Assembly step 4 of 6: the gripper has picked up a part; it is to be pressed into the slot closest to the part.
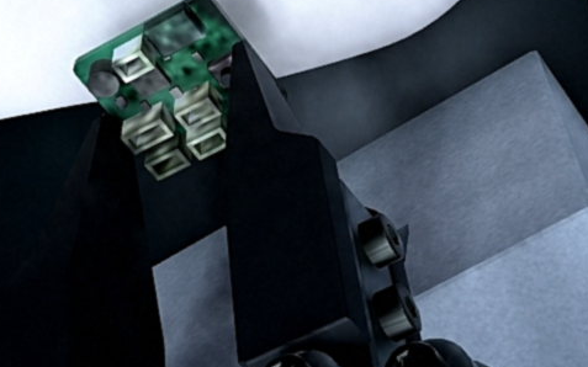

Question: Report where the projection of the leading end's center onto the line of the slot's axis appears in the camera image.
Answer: (224, 142)
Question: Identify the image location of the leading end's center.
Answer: (223, 143)
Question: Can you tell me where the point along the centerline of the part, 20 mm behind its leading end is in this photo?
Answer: (147, 50)
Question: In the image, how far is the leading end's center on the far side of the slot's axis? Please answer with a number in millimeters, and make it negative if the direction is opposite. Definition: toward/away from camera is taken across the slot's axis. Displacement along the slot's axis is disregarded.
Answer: 0
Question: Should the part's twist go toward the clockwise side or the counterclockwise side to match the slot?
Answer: counterclockwise
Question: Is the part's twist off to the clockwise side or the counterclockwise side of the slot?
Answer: clockwise
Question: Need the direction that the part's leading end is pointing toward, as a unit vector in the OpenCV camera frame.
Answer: [0.55, 0.72, 0.42]
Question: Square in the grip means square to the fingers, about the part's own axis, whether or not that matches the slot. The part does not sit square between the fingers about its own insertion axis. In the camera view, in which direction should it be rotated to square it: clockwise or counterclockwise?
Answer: Counterclockwise
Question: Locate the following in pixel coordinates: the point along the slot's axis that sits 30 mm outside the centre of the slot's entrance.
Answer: (219, 137)
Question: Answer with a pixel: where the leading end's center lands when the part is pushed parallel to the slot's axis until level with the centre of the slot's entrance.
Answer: (330, 282)
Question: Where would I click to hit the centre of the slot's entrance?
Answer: (331, 282)
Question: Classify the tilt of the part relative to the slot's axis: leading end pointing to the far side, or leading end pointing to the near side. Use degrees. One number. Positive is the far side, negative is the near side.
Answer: 12
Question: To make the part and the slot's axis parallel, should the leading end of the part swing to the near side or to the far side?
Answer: near side
